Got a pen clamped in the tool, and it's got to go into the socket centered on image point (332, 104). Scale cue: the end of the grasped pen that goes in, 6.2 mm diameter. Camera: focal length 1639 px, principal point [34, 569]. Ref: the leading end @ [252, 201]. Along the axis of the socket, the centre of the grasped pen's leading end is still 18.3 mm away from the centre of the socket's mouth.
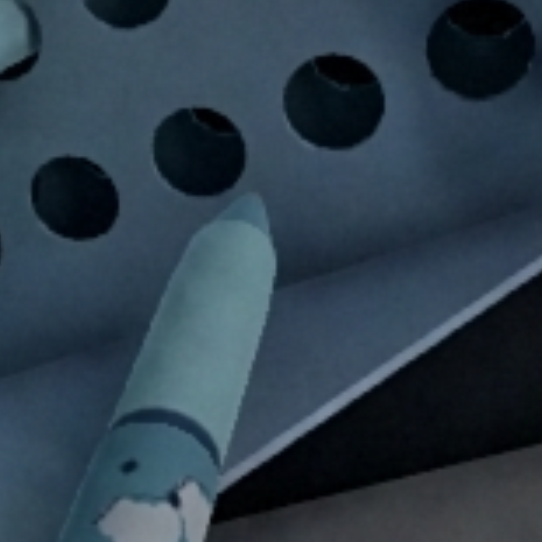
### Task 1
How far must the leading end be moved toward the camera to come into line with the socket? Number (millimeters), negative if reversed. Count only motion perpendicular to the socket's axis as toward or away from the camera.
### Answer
5.7
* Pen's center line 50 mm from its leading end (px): [161, 459]
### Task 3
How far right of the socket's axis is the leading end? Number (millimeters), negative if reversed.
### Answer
-5.1
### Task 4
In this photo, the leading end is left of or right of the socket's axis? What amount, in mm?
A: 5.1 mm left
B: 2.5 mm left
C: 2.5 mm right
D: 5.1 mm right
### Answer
A
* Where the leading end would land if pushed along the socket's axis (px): [276, 136]
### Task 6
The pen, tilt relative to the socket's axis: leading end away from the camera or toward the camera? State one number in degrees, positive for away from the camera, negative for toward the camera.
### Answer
-1
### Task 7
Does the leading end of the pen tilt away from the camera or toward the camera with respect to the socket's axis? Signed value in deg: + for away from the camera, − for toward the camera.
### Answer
-1
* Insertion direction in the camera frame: [0.25, -0.59, 0.76]
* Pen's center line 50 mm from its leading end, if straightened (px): [162, 447]
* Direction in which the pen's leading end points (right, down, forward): [0.26, -0.61, 0.75]
